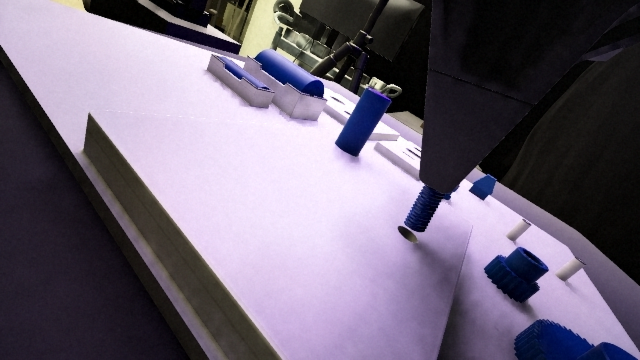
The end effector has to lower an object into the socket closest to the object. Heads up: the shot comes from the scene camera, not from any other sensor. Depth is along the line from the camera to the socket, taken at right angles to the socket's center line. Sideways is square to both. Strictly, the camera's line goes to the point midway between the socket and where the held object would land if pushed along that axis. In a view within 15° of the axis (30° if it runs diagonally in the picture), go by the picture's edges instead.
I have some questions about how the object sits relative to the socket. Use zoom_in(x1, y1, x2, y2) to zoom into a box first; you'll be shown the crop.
zoom_in(370, 160, 470, 260)
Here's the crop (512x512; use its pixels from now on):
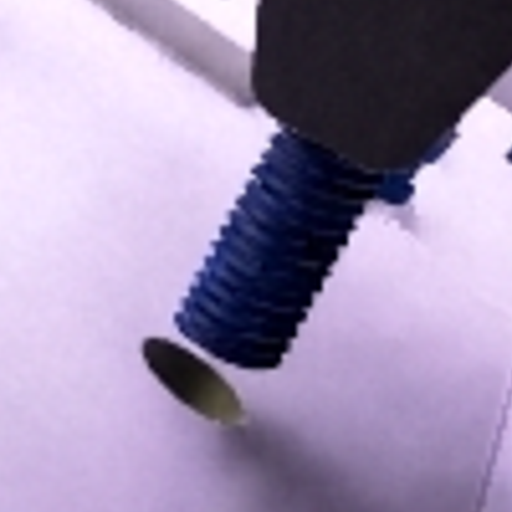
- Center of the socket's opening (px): [194, 379]
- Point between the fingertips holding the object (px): [331, 117]
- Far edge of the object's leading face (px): [236, 327]
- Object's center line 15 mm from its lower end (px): [319, 170]
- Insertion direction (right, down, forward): [-0.46, 0.79, 0.40]
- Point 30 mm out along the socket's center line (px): [454, 63]
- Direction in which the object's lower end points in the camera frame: [-0.34, 0.88, 0.33]
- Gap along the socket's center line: 3.9 mm
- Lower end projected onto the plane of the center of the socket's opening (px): [194, 378]
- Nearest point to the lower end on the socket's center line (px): [224, 342]
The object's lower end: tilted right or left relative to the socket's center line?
Right
